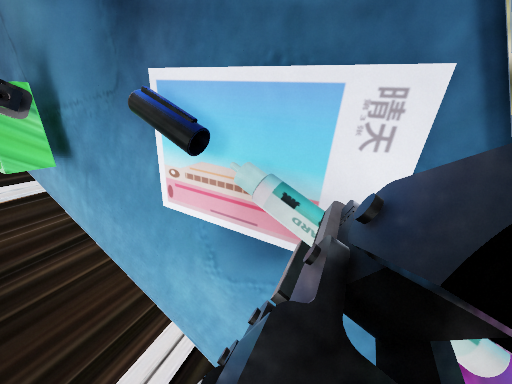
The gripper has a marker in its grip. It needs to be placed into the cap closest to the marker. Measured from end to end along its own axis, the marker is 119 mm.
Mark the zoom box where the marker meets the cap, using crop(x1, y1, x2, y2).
crop(170, 90, 320, 240)
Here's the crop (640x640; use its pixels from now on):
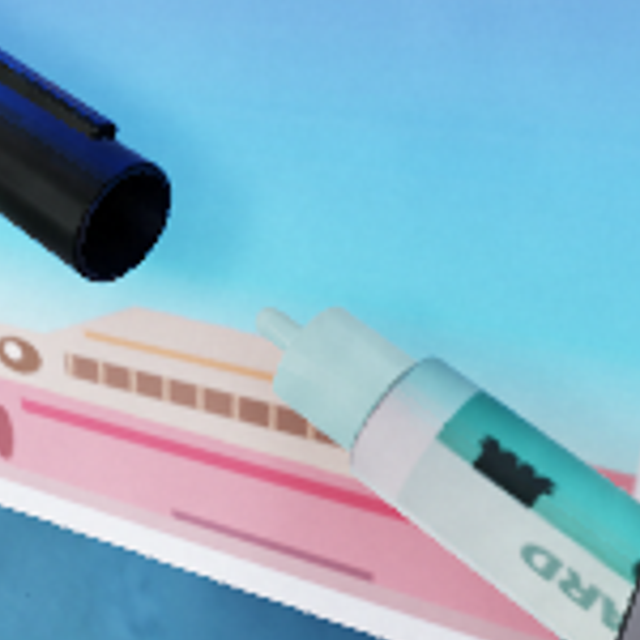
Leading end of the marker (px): (259, 313)
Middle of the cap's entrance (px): (126, 225)
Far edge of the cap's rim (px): (152, 243)
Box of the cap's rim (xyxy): [82, 172, 166, 276]
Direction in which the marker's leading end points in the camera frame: [-0.77, -0.59, 0.25]
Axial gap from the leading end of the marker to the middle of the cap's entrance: 20.4 mm
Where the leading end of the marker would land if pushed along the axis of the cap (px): (128, 224)

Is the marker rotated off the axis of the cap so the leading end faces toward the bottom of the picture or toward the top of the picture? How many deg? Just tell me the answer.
2 deg up

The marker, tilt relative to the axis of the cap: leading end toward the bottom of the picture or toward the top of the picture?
Up

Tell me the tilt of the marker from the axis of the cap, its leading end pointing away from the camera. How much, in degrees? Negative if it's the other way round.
2

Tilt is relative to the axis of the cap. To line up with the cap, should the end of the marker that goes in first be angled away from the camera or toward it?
toward
